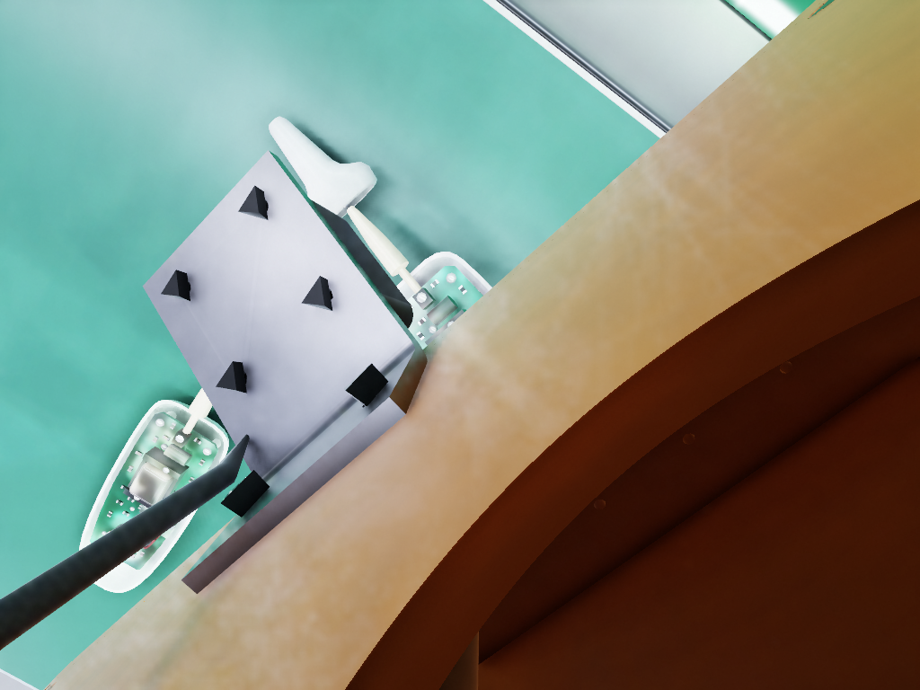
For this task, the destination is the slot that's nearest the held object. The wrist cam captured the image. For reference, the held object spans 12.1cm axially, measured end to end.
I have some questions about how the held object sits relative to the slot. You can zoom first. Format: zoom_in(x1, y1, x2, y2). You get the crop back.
zoom_in(280, 150, 420, 290)
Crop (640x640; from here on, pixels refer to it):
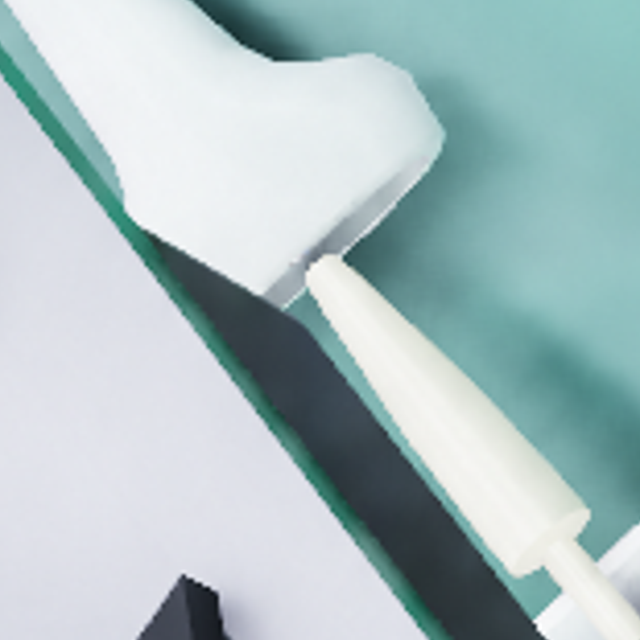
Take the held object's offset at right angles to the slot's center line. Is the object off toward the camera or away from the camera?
toward the camera
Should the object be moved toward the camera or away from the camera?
away from the camera
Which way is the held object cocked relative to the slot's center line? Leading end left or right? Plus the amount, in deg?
Right, 1 deg
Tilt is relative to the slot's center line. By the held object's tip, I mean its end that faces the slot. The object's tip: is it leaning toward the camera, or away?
away
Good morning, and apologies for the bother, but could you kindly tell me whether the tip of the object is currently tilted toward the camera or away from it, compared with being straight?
Away
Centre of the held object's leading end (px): (321, 268)
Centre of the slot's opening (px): (315, 260)
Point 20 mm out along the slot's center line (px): (504, 475)
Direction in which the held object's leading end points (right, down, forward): [-0.64, -0.77, 0.07]
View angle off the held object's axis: 67 deg
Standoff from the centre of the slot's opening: 2.4 mm
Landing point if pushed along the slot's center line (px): (296, 240)
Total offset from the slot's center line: 9.9 mm
